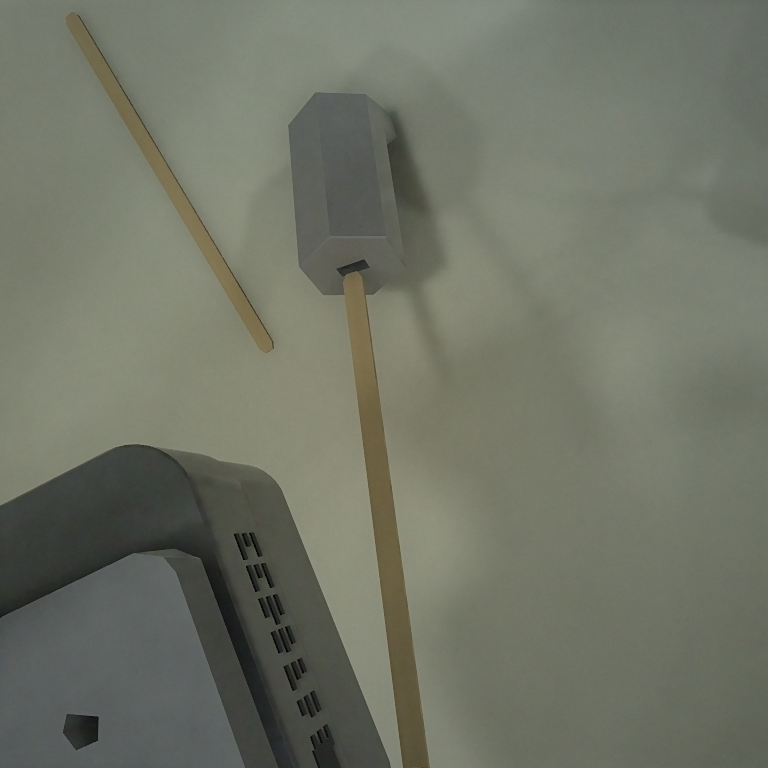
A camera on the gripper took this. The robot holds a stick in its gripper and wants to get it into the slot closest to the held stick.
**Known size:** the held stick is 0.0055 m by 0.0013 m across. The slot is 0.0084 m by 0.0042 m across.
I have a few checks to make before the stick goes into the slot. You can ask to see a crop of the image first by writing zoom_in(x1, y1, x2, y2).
zoom_in(250, 260, 400, 410)
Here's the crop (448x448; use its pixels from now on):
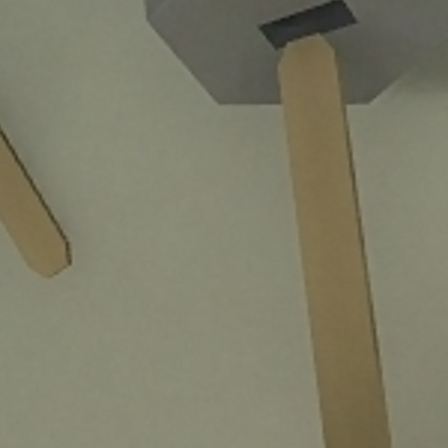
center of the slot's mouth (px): (308, 24)
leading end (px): (305, 41)
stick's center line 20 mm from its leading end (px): (330, 234)
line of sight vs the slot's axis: 53°
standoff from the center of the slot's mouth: 1.6 mm
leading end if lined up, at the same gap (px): (309, 38)
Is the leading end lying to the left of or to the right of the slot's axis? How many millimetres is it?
0.4 mm left
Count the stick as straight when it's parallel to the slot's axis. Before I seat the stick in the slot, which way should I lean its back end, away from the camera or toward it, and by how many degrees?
Toward the camera, by 5 degrees.
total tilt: 5°
